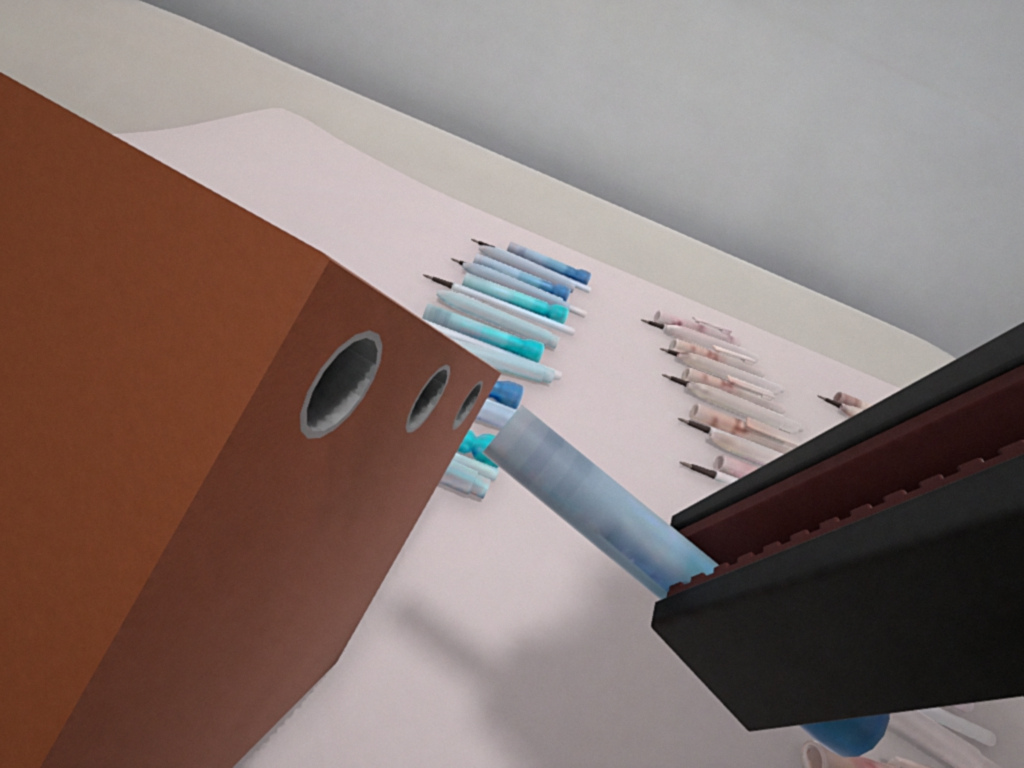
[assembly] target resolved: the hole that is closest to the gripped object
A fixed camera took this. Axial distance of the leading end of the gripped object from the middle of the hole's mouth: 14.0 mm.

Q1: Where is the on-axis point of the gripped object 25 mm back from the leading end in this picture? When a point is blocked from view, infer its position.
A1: [617, 523]
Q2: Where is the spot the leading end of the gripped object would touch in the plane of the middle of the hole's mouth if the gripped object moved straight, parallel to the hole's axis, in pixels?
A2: [432, 387]
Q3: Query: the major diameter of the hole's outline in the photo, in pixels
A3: 67
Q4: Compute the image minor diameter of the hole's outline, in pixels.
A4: 18
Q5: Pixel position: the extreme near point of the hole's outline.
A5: [420, 394]
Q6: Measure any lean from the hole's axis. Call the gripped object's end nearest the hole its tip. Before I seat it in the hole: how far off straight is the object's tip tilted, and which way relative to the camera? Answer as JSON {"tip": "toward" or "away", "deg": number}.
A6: {"tip": "toward", "deg": 7}
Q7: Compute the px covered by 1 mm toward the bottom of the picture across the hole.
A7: 5.7
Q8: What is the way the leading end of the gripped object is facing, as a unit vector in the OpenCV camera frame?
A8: [-0.77, -0.63, 0.04]
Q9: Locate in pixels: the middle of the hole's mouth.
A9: [428, 398]
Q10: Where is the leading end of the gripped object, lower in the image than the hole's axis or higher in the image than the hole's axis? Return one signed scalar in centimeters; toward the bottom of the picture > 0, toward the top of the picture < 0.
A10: -0.20
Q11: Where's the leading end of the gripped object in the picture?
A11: [502, 428]
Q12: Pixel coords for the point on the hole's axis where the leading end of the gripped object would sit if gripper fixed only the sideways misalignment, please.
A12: [497, 439]
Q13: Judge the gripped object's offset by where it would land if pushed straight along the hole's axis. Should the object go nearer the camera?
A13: No
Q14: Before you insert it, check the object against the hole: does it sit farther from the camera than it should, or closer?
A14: Closer
